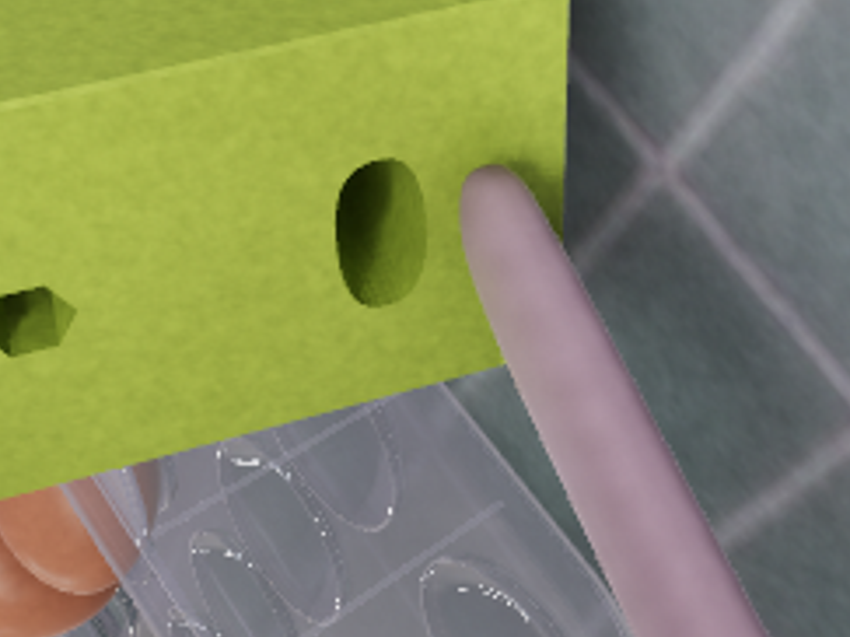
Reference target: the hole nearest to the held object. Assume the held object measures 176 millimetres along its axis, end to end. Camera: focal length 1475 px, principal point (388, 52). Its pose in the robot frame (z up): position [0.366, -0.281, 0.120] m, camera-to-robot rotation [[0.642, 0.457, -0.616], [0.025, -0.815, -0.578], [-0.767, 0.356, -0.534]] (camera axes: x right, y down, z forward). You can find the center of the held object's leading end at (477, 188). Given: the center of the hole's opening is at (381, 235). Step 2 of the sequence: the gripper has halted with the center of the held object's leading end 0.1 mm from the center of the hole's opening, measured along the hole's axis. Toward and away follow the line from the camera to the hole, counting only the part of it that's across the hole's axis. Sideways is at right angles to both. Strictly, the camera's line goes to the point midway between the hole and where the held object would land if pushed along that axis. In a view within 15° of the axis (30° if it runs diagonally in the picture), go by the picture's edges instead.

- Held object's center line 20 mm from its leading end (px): (557, 346)
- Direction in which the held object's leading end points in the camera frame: [-0.29, -0.60, 0.75]
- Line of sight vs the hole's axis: 44 degrees
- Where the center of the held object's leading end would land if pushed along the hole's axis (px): (477, 188)
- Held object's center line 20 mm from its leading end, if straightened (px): (558, 335)
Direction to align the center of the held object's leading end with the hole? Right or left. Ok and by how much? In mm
Left, 10.1 mm
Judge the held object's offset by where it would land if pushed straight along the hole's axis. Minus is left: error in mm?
10.1 mm
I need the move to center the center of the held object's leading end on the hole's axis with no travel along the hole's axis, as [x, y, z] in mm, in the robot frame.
[-3.6, -3.7, 8.7]
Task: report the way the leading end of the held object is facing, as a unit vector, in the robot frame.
[-0.92, 0.05, -0.39]
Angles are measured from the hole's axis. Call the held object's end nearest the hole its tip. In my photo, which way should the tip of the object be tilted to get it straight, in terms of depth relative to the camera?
Away from the camera
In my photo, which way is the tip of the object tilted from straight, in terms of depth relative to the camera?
Toward the camera
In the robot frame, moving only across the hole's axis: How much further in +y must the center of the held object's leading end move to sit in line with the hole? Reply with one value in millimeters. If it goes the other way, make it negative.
-3.7
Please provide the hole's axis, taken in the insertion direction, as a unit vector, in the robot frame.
[-0.92, -0.02, -0.39]
